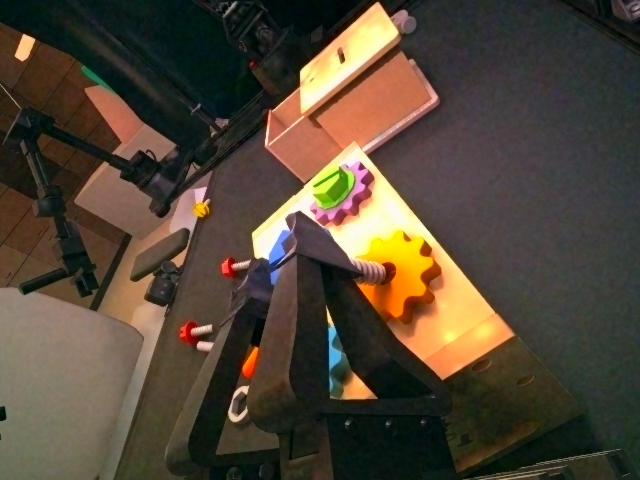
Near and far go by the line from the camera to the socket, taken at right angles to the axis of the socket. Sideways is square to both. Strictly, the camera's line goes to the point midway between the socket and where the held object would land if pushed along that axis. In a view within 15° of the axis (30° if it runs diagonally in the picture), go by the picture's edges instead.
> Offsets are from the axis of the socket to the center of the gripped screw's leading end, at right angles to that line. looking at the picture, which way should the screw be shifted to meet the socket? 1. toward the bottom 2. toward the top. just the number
2

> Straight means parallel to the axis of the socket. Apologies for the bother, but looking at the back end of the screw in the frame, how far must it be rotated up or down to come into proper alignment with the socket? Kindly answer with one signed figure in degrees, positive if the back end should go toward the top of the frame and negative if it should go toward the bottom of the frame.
+20°
